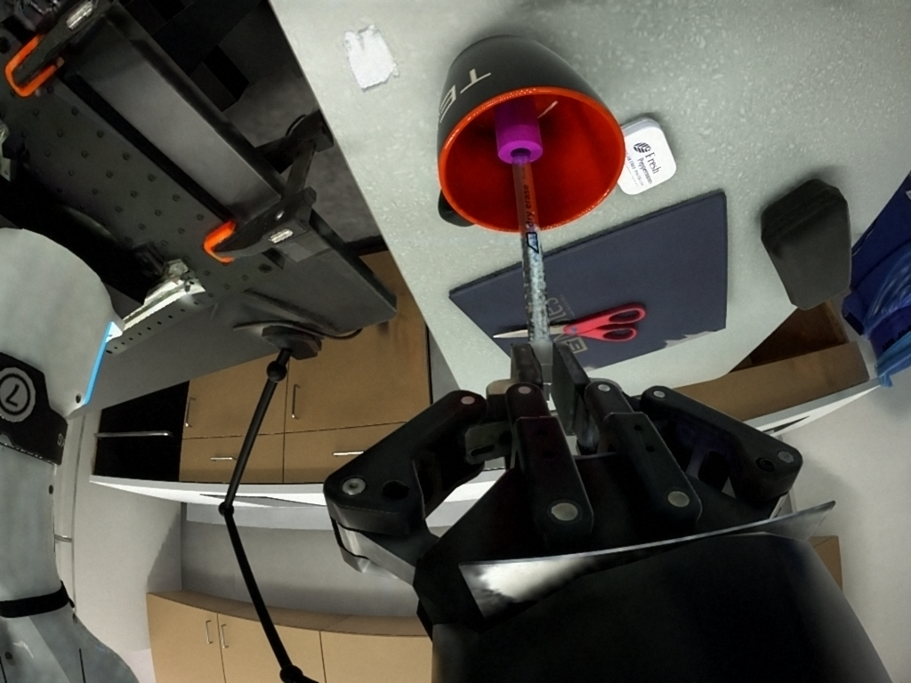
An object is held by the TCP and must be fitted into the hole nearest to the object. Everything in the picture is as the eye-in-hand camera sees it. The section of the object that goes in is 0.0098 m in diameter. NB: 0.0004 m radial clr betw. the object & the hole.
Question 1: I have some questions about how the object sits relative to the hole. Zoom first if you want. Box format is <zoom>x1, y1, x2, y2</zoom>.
<zoom>450, 120, 560, 230</zoom>
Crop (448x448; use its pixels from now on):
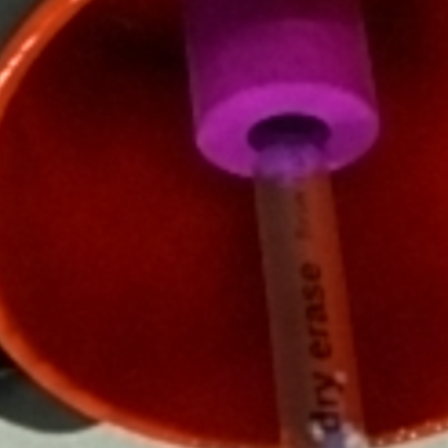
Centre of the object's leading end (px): [289, 161]
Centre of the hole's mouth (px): [288, 135]
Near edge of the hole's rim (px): [285, 113]
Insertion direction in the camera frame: [-0.04, -0.99, 0.09]
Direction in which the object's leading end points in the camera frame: [-0.02, -0.97, 0.24]
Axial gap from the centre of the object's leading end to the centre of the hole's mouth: 2.5 mm
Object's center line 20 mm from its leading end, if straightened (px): [305, 296]
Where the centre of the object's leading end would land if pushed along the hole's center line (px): [287, 145]
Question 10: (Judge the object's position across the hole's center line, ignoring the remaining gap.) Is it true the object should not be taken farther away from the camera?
Yes
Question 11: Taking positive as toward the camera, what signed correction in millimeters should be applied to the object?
+2.5 mm
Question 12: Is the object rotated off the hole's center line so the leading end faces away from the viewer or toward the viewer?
Away
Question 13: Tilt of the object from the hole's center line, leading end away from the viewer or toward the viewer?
Away
